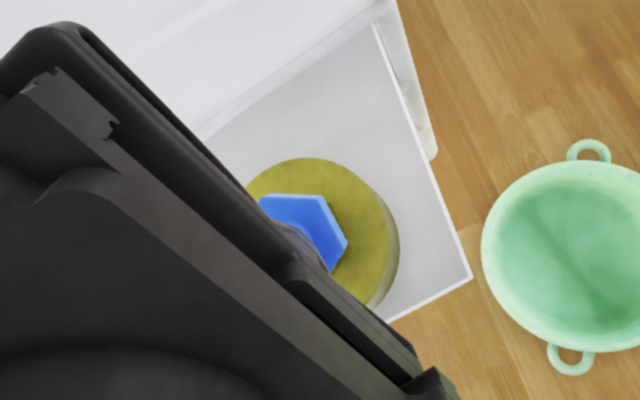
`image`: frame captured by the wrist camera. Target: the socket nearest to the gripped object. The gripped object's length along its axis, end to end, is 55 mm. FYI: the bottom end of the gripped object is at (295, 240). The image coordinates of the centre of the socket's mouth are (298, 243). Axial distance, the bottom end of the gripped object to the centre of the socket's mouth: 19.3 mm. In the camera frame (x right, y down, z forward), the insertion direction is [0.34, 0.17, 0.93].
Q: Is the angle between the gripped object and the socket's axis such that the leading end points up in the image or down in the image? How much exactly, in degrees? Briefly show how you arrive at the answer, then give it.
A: Leading end at (295, 240)
10 mm back along its center line: (290, 244)
If it were straight, that would be at (286, 238)
The difference has a component of 5.7 px down in the image
At about 2.29 px/mm, that's 5.7 / 2.29 = 2.5 mm
Its tail end leans asin(2.5 / 10) = 14° that way, so its leading end points up in the image
Final answer: up, 14°

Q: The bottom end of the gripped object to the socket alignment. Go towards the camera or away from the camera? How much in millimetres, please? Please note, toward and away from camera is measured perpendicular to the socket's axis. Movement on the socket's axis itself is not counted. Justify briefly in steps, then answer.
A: Leading end at (295, 240), socket at (298, 243)
Gap along the axis ≈ 19.3 mm
Pushed straight in, it lands at (310, 243)
Its miss has a component of 10.9 px towards the camera
Scale that way ≈ 1.83 px/mm
Offset = 10.9 / 1.83 = 6.0 mm
Final answer: away, 6.0 mm

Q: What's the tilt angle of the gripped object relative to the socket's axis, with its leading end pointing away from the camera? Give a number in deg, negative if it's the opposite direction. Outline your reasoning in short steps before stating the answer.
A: Leading end at (295, 240)
10 mm back along its center line: (290, 244)
If it were straight, that would be at (286, 238)
The difference has a component of 4.5 px towards the camera
At about 2.07 px/mm, that's 4.5 / 2.07 = 2.2 mm
Its tail end leans asin(2.2 / 10) = 13° that way, so its leading end points away from the camera
Final answer: 13
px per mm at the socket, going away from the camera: 1.8
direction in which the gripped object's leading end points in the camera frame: [0.17, -0.11, 0.98]
